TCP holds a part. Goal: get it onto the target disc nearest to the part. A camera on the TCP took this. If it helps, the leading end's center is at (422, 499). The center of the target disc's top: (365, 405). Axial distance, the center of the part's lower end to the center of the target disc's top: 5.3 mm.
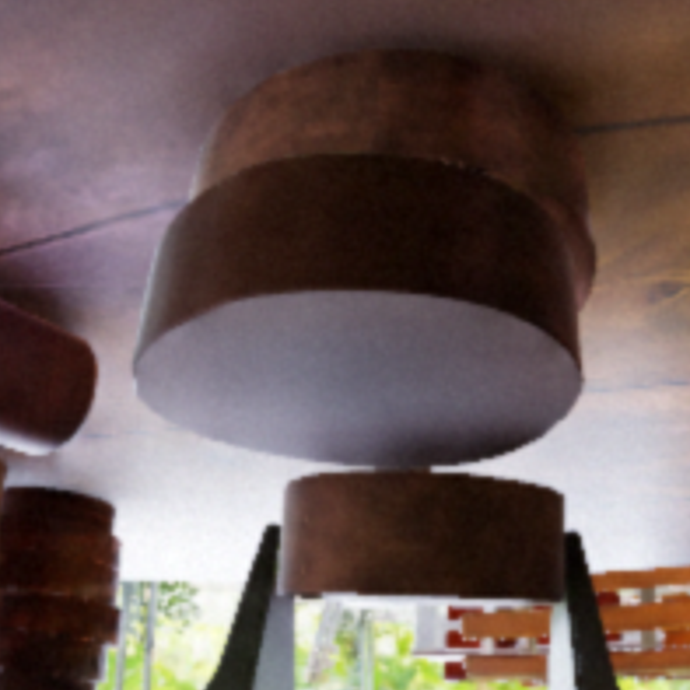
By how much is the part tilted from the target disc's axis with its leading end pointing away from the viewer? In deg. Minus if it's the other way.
-5
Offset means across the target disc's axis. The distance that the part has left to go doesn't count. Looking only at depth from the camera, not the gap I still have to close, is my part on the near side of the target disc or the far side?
It's on the far side.
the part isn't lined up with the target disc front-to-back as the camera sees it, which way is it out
back, away from the camera
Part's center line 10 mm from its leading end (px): (420, 554)
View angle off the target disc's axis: 69 degrees
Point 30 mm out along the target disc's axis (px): (359, 619)
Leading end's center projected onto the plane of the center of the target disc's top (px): (422, 471)
